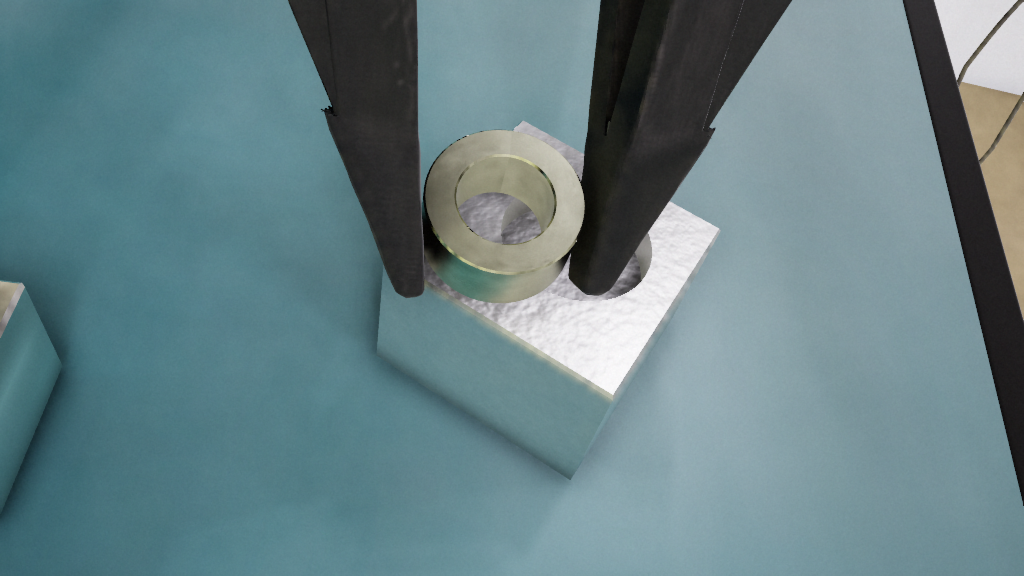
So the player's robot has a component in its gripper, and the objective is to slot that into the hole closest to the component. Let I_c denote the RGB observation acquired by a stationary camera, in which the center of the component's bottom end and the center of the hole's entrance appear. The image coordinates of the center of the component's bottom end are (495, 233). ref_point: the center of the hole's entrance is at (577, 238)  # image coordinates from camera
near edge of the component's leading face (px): (473, 299)
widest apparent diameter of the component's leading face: 152 px
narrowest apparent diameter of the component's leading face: 134 px
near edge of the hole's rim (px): (562, 297)
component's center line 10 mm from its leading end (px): (504, 204)
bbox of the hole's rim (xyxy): [501, 181, 651, 300]
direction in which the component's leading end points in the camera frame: [-0.14, 0.39, 0.91]
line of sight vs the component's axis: 27 degrees
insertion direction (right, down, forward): [-0.17, 0.59, 0.79]
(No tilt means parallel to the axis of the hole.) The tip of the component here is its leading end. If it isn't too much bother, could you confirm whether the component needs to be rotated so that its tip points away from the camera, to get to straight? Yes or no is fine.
No
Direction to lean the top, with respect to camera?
Away from the camera.
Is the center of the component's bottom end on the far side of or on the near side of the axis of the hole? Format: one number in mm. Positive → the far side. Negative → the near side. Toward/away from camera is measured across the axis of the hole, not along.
-9.3
